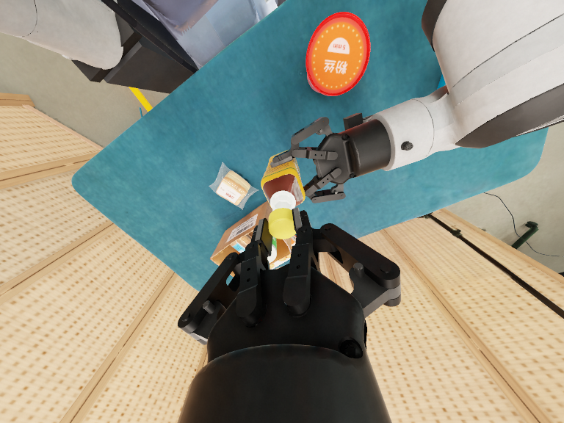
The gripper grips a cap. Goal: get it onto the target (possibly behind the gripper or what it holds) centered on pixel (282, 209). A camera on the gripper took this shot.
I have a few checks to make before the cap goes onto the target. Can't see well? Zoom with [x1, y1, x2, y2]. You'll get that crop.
[230, 160, 330, 260]
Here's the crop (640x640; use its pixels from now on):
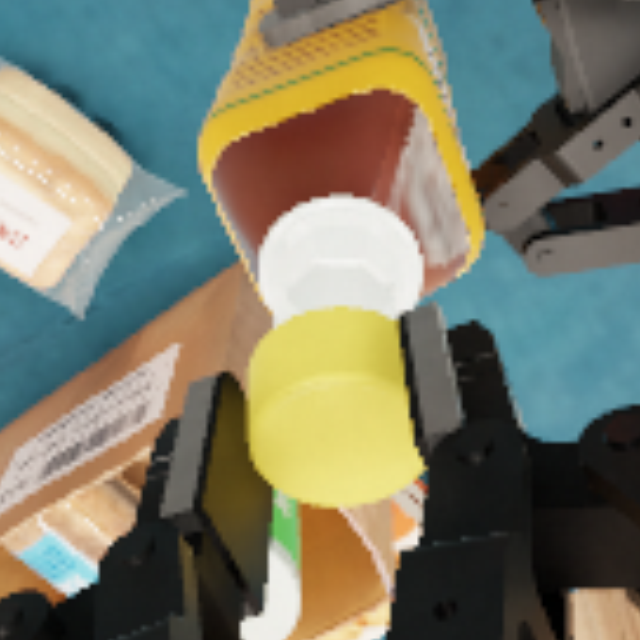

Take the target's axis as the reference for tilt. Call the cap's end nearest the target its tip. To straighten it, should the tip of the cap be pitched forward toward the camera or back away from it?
The tip should be pitched back away from the camera.

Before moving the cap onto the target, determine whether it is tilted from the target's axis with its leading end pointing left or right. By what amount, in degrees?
left, 4 degrees

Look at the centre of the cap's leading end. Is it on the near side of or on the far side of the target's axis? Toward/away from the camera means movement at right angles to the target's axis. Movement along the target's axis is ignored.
far side
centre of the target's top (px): (338, 316)
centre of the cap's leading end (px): (337, 375)
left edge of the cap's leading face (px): (248, 377)
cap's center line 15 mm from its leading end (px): (342, 437)
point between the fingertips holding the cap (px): (332, 407)
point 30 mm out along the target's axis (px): (336, 407)
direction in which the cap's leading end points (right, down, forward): [-0.05, -0.64, 0.77]
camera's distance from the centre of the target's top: 20.1 cm
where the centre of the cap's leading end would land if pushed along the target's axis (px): (338, 325)
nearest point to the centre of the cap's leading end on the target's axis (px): (337, 365)
